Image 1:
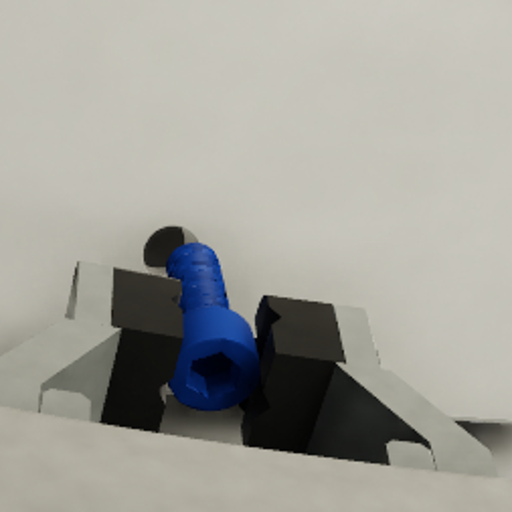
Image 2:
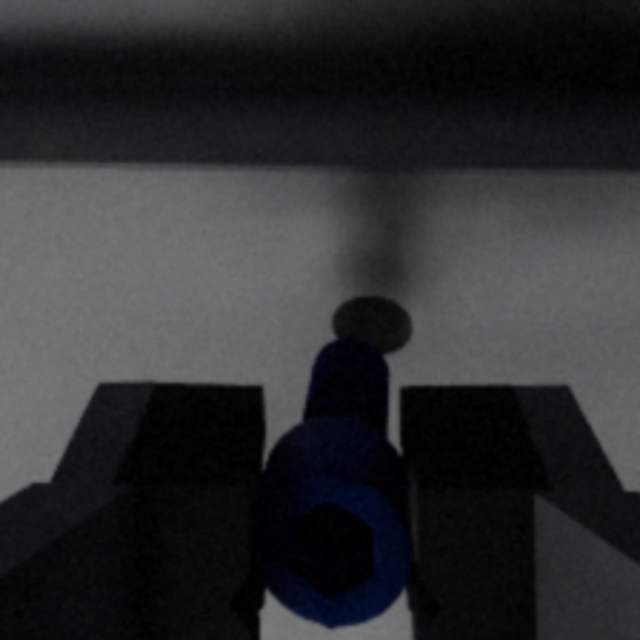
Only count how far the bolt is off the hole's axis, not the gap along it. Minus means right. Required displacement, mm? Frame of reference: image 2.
-2.2 mm

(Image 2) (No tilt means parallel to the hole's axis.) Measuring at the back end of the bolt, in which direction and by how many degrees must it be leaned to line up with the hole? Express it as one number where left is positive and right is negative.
-2°

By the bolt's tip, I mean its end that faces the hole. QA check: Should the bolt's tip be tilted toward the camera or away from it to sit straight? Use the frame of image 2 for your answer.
The tip should be tilted 23° toward the camera.
